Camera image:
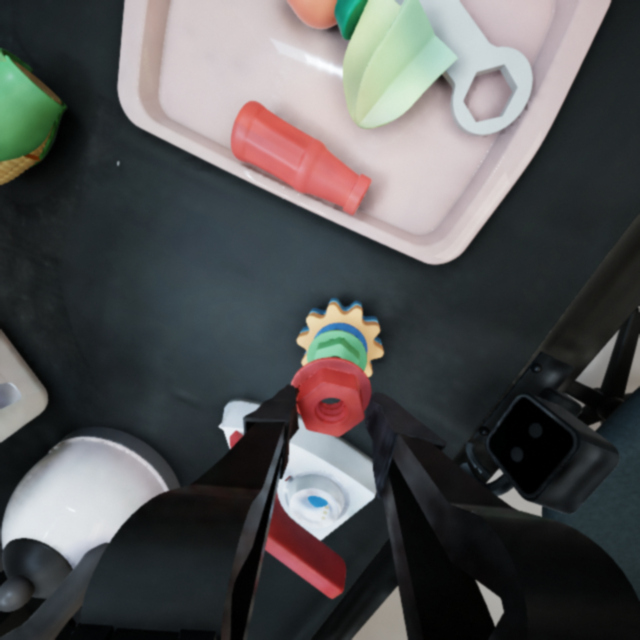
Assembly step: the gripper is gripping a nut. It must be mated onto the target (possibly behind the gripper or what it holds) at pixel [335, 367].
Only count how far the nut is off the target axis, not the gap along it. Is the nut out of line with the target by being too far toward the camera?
Yes

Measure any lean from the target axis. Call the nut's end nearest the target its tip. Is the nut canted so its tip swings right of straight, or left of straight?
Left

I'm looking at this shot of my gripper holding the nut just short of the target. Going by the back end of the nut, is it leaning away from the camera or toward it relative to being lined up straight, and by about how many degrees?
Away from the camera, 7°
